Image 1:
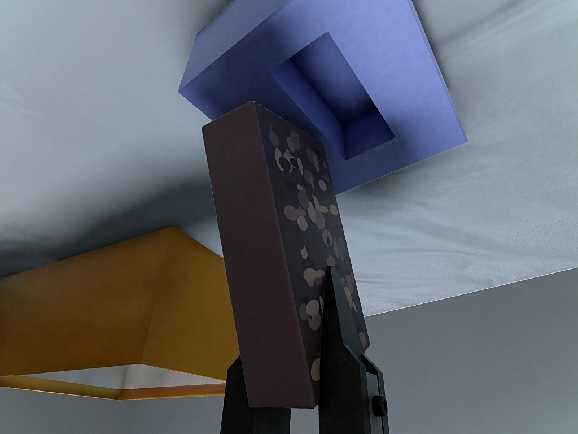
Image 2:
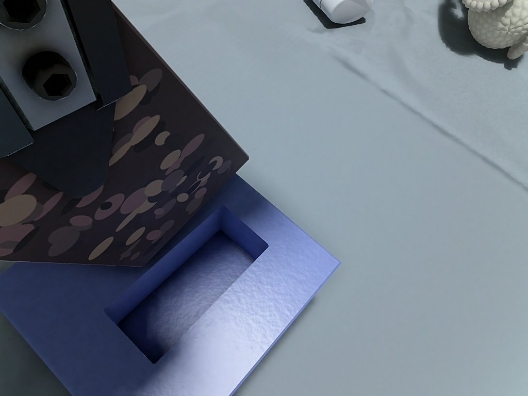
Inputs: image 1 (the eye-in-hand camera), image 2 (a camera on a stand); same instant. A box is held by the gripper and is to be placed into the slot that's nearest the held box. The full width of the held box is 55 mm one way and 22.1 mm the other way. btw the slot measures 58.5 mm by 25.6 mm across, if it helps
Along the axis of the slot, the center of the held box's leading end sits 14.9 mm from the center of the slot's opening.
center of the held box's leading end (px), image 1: (270, 135)
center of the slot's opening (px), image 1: (338, 108)
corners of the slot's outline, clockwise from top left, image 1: (268, 72), (327, 30), (396, 137), (345, 160)
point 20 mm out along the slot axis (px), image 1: (341, 142)
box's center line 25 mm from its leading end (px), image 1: (283, 196)
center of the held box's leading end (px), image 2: (177, 192)
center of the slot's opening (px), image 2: (191, 275)
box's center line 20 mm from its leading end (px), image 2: (150, 179)
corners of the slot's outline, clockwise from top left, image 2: (102, 310), (222, 204), (269, 245), (153, 365)
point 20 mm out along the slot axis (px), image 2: (190, 256)
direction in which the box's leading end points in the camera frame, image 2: [0.22, 0.19, 0.96]
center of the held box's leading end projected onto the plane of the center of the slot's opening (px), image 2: (179, 210)
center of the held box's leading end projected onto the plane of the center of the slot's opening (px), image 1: (272, 110)
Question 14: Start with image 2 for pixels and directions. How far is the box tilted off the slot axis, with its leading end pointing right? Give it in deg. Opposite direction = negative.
+23
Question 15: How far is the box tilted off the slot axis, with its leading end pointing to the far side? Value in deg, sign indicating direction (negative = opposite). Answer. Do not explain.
+14
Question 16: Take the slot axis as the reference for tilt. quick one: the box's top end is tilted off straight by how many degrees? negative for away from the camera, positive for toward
+14°
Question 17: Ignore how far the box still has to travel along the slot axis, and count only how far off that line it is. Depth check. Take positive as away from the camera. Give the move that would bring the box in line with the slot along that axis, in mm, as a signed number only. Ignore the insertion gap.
-27.1
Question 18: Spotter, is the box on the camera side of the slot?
No
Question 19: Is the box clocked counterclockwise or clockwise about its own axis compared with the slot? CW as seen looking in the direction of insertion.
clockwise
